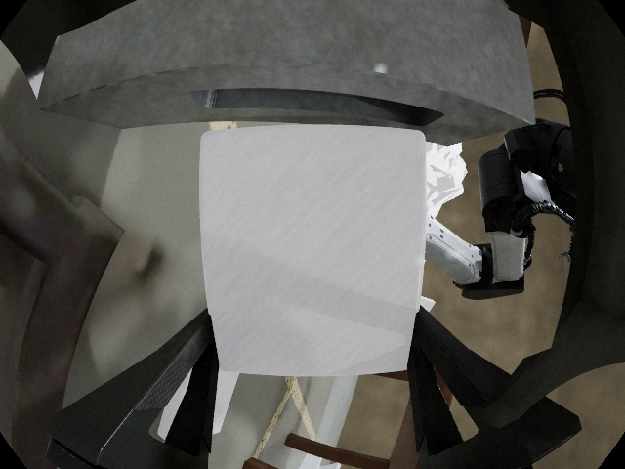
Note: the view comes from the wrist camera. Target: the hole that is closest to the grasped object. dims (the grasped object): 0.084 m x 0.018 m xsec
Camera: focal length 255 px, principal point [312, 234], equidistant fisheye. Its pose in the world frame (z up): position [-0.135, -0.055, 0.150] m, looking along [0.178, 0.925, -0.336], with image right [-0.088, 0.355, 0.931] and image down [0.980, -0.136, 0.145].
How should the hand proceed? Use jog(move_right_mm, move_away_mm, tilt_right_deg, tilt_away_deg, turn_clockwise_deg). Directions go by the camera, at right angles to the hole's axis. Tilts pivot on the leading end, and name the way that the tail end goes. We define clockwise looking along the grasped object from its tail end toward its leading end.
jog(-0.1, -10.2, -5, 4, 0)
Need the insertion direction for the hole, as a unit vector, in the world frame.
[-1.00, 0.00, 0.00]
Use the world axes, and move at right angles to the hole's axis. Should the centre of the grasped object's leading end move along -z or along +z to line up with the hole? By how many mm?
+z, 3.7 mm
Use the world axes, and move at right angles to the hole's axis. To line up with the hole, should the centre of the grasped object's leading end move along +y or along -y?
-y
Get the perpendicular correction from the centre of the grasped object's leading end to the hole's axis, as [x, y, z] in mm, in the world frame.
[0.0, -9.5, 3.7]
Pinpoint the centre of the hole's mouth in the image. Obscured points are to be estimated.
[315, 101]
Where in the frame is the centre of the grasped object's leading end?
[312, 129]
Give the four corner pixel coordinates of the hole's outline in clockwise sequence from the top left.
[183, 91], [448, 114], [422, 127], [207, 109]
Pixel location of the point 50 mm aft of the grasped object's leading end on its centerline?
[313, 260]
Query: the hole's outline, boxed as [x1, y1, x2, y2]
[183, 91, 448, 127]
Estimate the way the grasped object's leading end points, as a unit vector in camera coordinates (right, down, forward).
[0.00, -0.99, -0.12]
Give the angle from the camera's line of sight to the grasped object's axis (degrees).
73 degrees
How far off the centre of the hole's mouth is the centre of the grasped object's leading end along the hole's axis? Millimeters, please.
7.8 mm
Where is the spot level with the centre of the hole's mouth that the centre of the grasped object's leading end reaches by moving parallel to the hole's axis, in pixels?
[314, 110]
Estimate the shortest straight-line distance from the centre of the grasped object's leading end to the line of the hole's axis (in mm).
10.2 mm
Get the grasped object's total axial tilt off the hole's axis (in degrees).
6 degrees
